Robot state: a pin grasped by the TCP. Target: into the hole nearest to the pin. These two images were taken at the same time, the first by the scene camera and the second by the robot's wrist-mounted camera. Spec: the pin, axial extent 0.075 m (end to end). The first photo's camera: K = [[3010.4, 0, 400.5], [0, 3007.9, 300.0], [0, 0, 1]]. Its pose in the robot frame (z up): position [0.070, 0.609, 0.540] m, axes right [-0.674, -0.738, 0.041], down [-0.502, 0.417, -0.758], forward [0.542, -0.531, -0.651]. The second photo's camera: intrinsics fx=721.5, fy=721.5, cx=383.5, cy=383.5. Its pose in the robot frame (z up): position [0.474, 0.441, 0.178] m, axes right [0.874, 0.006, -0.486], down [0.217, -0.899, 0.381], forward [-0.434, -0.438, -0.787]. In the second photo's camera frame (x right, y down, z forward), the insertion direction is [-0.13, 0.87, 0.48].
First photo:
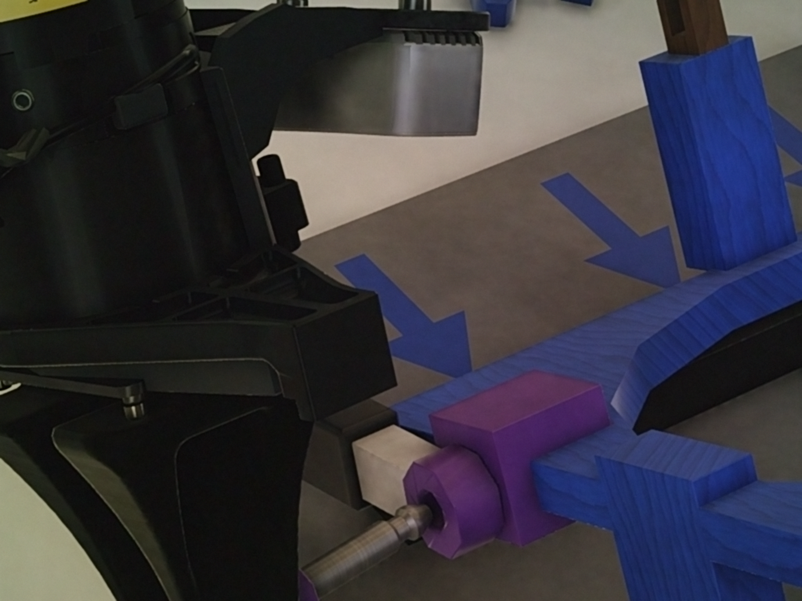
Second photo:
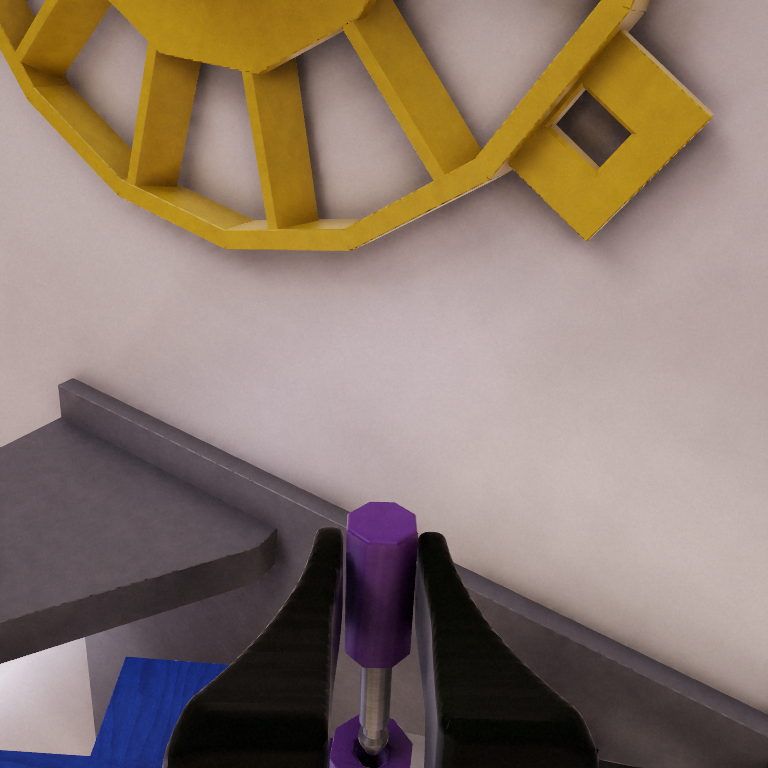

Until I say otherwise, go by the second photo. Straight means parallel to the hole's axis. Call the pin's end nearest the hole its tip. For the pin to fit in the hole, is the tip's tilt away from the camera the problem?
No
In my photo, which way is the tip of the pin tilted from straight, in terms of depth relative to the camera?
Toward the camera
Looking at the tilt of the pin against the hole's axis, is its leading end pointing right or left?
Right
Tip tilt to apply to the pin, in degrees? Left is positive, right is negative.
+5.6°
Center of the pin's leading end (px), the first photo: (427,511)
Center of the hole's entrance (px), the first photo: (431,510)
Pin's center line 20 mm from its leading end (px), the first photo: (359,553)
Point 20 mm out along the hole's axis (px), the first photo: (358,546)
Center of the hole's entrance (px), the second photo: (372,751)
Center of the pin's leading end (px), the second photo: (372,749)
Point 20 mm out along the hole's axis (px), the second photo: (381,702)
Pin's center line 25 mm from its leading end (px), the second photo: (375,682)
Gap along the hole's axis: 1.1 mm
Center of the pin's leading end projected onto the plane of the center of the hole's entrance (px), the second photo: (372,751)
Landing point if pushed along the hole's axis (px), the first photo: (431,509)
